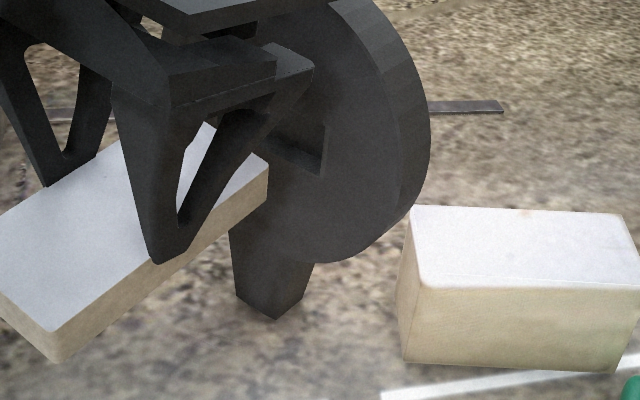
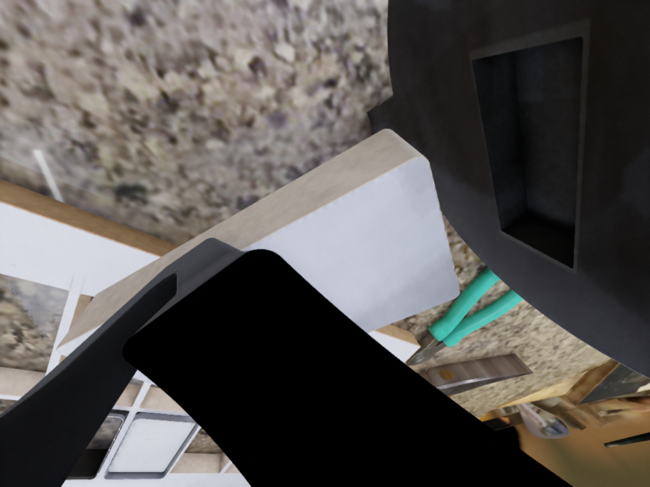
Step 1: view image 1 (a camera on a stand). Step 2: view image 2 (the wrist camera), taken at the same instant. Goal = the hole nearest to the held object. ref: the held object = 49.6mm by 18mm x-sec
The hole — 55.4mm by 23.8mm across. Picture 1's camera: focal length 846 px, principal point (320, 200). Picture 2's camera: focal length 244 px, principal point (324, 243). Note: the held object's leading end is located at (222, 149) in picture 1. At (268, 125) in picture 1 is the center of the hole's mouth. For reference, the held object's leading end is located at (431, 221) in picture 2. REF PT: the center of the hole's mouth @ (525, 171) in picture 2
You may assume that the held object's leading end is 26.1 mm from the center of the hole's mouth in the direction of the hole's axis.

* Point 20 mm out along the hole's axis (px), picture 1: (235, 144)
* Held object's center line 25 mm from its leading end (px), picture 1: (176, 183)
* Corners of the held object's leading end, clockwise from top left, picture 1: (176, 102), (271, 164), (268, 197), (177, 136)
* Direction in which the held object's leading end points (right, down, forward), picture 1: [0.62, -0.53, 0.58]
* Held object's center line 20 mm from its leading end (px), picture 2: (362, 253)
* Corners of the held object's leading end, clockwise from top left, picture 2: (392, 124), (427, 151), (461, 296), (433, 255)
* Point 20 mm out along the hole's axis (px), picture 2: (455, 214)
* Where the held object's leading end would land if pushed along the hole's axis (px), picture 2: (522, 166)
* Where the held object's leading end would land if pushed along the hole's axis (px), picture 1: (265, 125)

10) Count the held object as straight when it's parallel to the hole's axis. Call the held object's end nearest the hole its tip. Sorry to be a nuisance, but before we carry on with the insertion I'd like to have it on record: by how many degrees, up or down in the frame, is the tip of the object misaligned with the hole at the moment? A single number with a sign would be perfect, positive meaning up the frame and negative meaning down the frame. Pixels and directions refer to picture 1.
+5°

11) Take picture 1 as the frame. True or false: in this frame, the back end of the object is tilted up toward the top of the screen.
False

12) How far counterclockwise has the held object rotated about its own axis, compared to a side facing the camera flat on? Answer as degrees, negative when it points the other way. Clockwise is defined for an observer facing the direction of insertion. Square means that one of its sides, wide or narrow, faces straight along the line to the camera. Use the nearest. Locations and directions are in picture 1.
35

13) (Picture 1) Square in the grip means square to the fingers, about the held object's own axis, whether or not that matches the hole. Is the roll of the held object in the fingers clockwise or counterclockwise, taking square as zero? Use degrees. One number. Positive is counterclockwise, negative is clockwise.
-5

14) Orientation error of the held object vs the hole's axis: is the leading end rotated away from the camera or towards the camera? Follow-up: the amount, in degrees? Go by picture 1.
7° towards

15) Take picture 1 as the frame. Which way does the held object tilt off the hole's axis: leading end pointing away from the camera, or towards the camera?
Towards

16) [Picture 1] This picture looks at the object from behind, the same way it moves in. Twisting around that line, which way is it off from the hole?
Clockwise.

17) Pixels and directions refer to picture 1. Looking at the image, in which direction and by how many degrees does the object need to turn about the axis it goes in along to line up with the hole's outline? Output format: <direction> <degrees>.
counterclockwise 7

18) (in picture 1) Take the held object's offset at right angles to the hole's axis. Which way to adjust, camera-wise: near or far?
Near.

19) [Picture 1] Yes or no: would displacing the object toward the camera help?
Yes
